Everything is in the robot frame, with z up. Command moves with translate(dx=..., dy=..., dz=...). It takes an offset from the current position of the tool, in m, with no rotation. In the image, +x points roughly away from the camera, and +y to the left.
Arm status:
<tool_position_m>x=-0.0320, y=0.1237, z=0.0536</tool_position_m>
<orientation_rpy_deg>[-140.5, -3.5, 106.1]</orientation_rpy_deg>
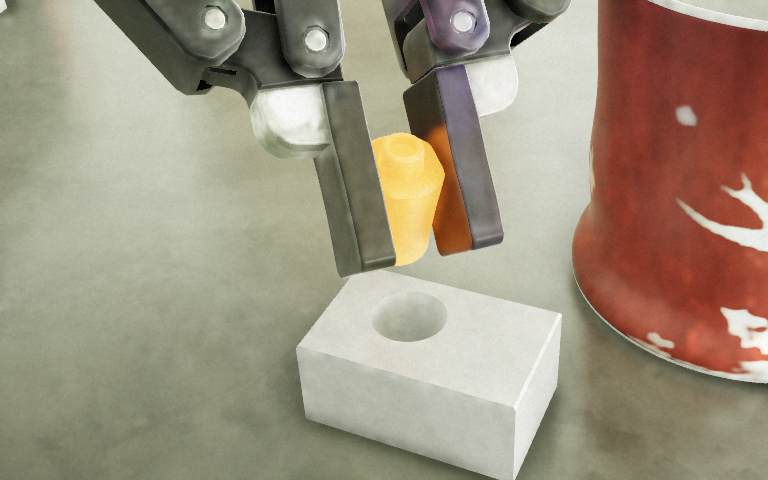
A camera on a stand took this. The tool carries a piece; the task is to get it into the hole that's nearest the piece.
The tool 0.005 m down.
translate(dx=0.0000, dy=0.0000, dz=-0.0050)

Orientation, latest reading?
[-140.5, -3.5, 106.1]

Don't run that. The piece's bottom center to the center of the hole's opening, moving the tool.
translate(dx=0.0014, dy=-0.0027, dz=-0.0238)
